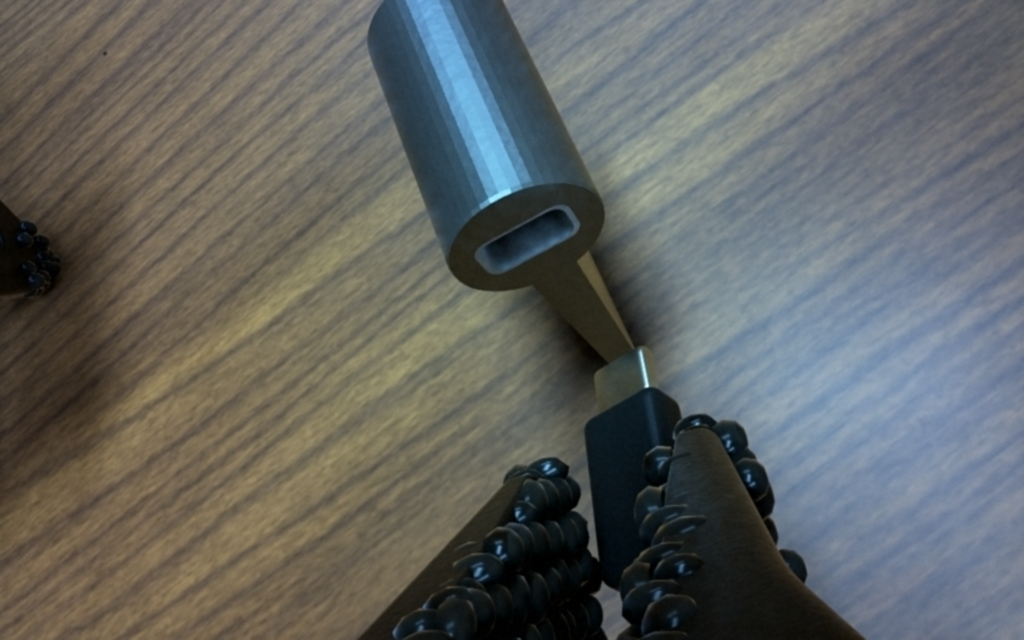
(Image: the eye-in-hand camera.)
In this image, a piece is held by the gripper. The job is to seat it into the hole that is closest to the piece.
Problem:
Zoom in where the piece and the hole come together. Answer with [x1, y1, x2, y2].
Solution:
[390, 150, 770, 530]
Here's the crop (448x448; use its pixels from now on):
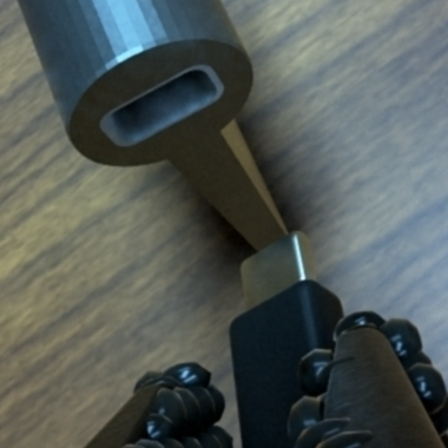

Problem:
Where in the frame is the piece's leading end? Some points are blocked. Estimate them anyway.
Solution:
(273, 247)

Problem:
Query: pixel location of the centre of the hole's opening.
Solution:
(162, 106)

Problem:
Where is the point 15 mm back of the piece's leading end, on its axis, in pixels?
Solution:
(292, 369)

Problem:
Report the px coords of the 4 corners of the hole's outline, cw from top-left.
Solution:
(101, 118), (200, 64), (221, 95), (126, 146)

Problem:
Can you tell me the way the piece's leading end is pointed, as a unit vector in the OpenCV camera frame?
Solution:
[-0.05, -0.74, 0.67]

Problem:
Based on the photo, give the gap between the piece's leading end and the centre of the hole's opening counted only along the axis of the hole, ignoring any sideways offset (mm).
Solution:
17.8 mm

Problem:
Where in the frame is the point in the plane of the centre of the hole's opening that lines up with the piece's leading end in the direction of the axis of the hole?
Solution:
(212, 116)

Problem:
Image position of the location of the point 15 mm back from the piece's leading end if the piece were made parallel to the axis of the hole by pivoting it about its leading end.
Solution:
(331, 375)

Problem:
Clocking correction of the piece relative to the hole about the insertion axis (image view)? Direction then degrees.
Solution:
CW 18 deg

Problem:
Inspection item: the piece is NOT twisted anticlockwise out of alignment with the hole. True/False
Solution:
False

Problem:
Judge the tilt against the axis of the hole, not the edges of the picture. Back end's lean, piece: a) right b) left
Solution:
b

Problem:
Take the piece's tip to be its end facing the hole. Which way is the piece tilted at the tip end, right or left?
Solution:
Right

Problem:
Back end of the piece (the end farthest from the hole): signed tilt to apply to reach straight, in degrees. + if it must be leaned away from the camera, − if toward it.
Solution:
14°

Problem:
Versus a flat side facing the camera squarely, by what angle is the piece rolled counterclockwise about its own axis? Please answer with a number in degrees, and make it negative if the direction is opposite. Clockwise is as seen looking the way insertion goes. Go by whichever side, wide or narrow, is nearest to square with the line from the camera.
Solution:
33

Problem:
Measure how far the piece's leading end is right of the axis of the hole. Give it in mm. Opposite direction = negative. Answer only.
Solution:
4.6

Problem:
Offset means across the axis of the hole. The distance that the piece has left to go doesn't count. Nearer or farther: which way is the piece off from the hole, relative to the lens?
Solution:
Farther
